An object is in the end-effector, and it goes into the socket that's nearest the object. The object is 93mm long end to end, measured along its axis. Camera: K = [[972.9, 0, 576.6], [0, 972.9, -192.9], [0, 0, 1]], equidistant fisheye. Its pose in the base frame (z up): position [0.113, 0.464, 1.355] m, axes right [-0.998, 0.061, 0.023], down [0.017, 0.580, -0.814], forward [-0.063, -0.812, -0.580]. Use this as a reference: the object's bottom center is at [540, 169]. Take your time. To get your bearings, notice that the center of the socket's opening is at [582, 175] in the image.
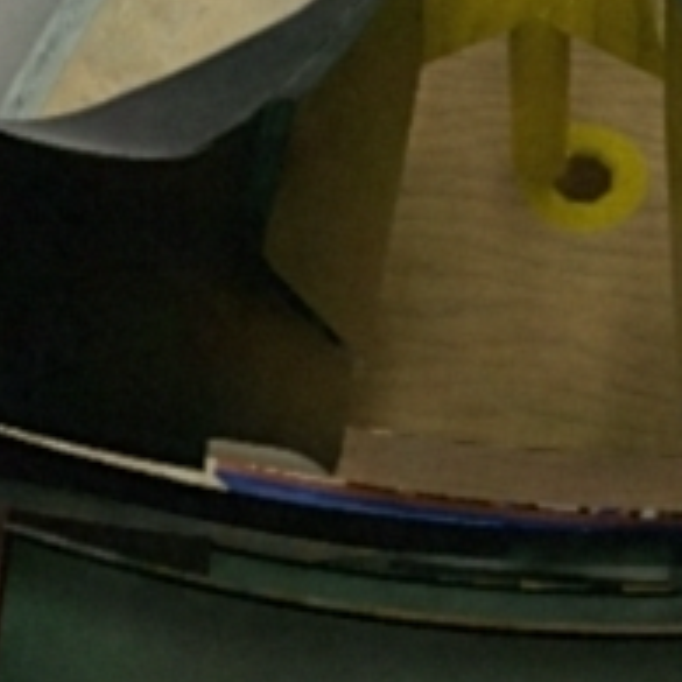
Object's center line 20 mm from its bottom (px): [539, 92]
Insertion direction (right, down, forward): [-0.02, 0.81, 0.58]
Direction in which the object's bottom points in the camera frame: [-0.02, 0.89, 0.46]
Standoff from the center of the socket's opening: 3.4 mm
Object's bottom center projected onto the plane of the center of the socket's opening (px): [540, 178]

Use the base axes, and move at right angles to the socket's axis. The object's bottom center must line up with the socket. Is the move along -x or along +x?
-x

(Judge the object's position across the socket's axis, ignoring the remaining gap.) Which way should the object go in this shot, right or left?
It should go right.

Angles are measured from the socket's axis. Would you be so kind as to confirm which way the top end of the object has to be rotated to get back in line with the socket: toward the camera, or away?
Toward

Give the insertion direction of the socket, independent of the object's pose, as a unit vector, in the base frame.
[0.00, 0.00, -1.00]

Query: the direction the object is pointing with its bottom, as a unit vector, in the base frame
[0.01, 0.14, -0.99]

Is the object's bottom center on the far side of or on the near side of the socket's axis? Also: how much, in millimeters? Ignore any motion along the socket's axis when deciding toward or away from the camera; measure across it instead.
0.9 mm to the near side
